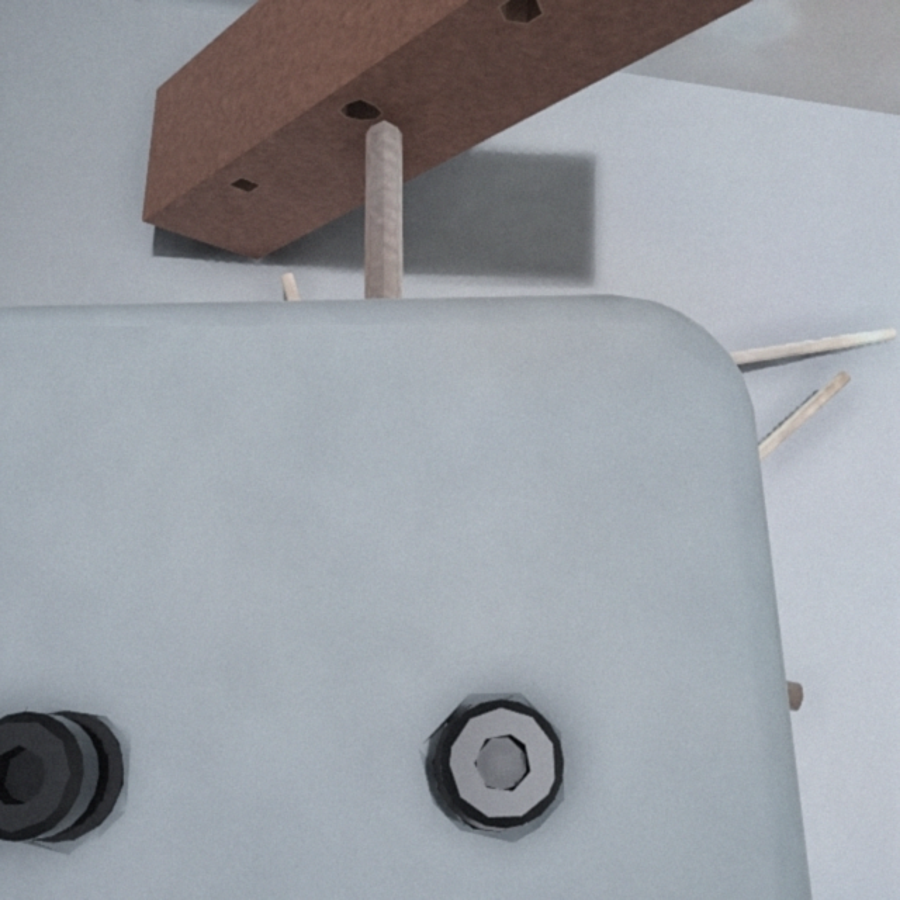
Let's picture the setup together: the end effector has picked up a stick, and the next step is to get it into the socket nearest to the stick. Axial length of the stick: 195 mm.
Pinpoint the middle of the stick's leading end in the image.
[384, 133]

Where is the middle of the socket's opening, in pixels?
[360, 111]

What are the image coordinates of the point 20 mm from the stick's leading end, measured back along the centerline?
[384, 218]

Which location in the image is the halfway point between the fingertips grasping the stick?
[385, 809]

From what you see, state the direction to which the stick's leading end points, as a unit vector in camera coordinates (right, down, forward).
[-0.02, -0.93, 0.36]

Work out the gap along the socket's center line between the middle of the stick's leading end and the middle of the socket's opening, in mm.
3.6

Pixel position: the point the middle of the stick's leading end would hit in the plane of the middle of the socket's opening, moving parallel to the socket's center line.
[385, 117]

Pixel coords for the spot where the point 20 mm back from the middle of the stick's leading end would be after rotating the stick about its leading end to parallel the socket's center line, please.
[378, 226]

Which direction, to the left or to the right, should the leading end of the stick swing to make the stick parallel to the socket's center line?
right

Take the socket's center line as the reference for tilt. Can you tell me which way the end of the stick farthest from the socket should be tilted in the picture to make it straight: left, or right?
Left

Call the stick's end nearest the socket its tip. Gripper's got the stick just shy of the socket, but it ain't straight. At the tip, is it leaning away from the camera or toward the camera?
Away

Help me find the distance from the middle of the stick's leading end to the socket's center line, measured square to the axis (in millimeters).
5.0
